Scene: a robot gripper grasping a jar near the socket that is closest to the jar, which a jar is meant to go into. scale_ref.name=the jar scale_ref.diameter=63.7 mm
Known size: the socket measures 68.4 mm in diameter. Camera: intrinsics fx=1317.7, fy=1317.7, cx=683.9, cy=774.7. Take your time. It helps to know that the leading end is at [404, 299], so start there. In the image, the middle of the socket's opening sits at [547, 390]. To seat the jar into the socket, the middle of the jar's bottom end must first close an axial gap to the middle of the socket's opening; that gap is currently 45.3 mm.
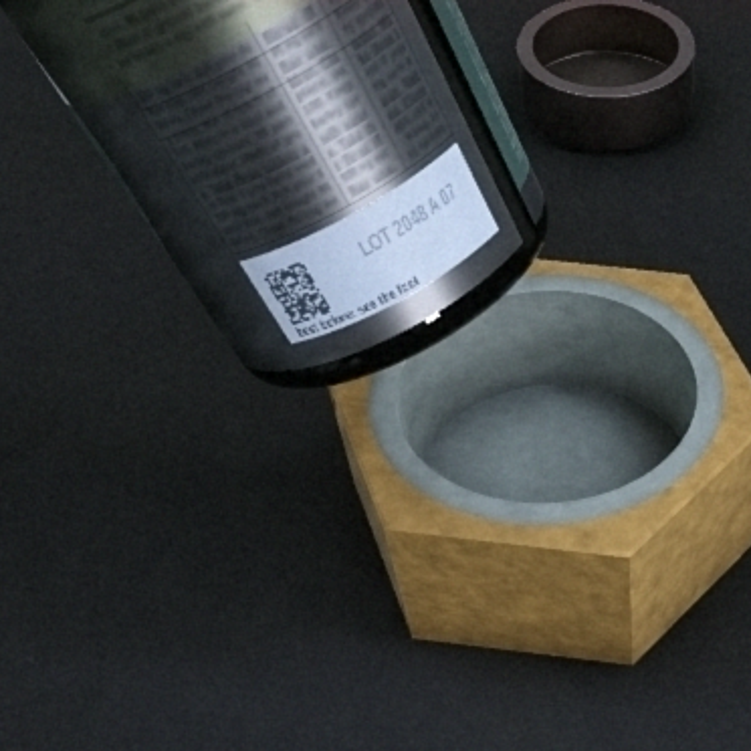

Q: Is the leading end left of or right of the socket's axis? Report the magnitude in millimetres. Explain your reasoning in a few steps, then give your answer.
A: Leading end at [404, 299], socket at [547, 390]
Gap along the axis ≈ 45.3 mm
Pushed straight in, it lands at [438, 472]
Its miss has a component of 118.8 px left
Scale that way ≈ 4.53 px/mm
Offset = 118.8 / 4.53 = 26.2 mm
Final answer: 26.2 mm left
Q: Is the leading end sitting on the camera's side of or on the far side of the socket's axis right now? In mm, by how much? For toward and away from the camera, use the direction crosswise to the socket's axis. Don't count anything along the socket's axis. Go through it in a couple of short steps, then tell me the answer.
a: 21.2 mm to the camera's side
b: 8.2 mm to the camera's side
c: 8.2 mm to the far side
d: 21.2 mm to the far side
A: Leading end at [404, 299], socket at [547, 390]
Gap along the axis ≈ 45.3 mm
Pushed straight in, it lands at [438, 472]
Its miss has a component of 68.6 px towards the camera
Scale that way ≈ 3.23 px/mm
Offset = 68.6 / 3.23 = 21.2 mm
Final answer: a
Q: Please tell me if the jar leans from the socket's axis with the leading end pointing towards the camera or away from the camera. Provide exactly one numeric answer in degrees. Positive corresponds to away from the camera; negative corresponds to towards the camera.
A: -17
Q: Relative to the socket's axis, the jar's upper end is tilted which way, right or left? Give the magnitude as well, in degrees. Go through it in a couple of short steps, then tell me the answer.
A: Leading end at [404, 299]
50 mm back along its center line: [249, 23]
If it were straight, that would be at [350, 32]
The difference has a component of 106.0 px left
At about 6.41 px/mm, that's 106.0 / 6.41 = 16.5 mm
Its upper end leans asin(16.5 / 50) = 19° that way, so its leading end points right
Final answer: 19 degrees left
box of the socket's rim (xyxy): [395, 291, 696, 502]
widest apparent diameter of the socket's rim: 302 px
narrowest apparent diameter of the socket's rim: 211 px
